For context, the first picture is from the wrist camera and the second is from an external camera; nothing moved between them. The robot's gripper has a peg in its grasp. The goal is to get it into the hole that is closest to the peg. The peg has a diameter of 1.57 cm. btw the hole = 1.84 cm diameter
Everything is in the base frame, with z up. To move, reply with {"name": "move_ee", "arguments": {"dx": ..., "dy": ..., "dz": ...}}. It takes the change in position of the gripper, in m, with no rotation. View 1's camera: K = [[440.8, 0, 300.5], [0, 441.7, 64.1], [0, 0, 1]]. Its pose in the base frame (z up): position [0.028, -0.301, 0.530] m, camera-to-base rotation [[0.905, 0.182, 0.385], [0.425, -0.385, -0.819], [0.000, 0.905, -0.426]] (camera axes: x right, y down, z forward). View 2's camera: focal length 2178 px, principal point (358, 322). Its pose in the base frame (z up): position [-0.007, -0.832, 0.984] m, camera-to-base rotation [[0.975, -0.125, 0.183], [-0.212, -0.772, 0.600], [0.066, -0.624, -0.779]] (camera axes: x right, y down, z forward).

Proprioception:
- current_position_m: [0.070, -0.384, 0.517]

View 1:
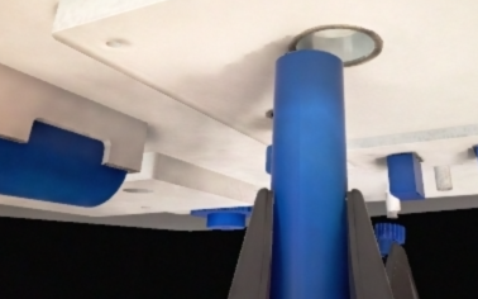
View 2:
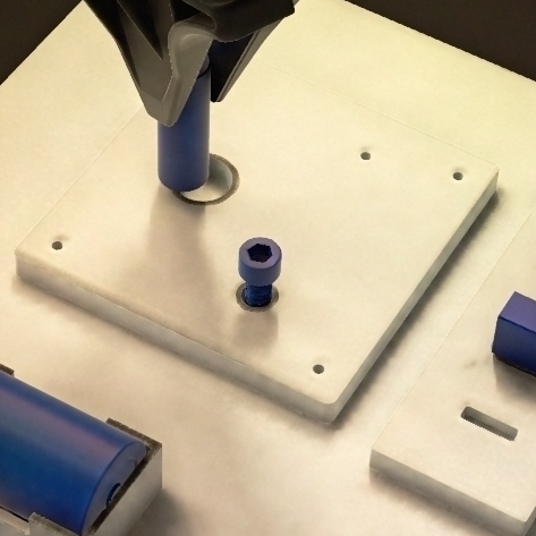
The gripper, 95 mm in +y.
{"name": "move_ee", "arguments": {"dx": 0.000, "dy": 0.095, "dz": 0.000}}
